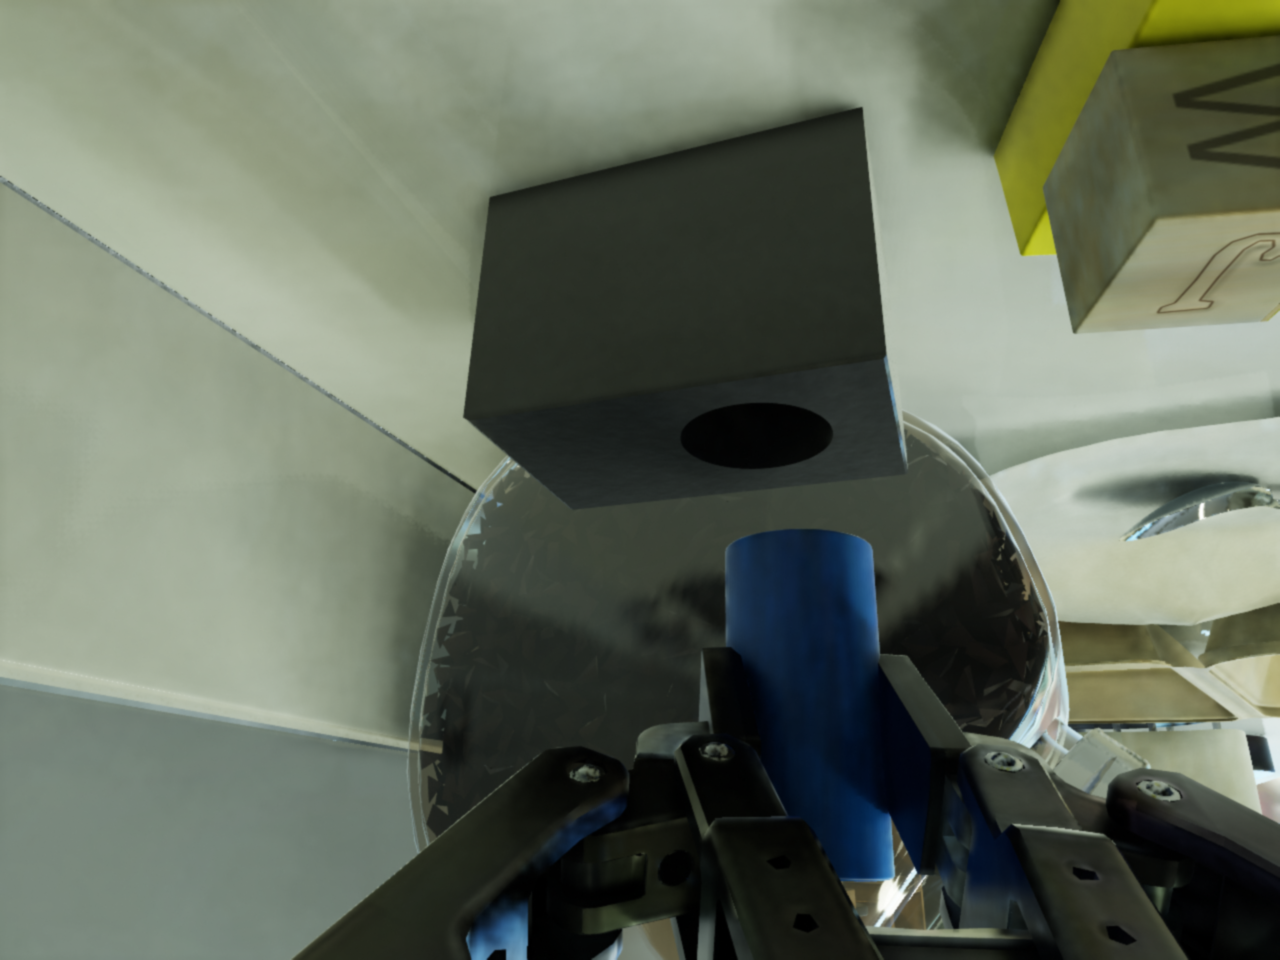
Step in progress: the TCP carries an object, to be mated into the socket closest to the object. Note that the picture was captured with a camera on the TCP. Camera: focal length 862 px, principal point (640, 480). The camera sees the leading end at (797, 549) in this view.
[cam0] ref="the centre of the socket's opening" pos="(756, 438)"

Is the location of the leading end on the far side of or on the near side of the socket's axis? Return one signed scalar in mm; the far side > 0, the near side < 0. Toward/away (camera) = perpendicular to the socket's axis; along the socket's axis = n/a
7.7

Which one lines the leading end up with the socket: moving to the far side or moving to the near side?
Near side

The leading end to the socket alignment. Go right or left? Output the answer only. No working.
Left

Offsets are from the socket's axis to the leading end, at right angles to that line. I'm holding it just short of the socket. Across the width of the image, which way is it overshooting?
To the right.

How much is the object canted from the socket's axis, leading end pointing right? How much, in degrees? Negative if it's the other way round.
1

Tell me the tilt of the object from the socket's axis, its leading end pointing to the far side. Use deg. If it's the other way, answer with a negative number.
-2

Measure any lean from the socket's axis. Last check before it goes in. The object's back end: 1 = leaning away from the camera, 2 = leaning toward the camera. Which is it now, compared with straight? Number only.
1
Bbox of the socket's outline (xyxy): [680, 402, 832, 468]
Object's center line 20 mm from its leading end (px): (801, 649)
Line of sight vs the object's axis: 74°
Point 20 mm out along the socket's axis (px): (758, 530)
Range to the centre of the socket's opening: 17.8 cm
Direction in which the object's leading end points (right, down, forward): [0.03, -0.93, 0.36]
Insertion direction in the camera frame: [0.03, -0.92, 0.39]
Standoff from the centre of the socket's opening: 21.6 mm
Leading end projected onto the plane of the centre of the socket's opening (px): (793, 452)
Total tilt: 2°
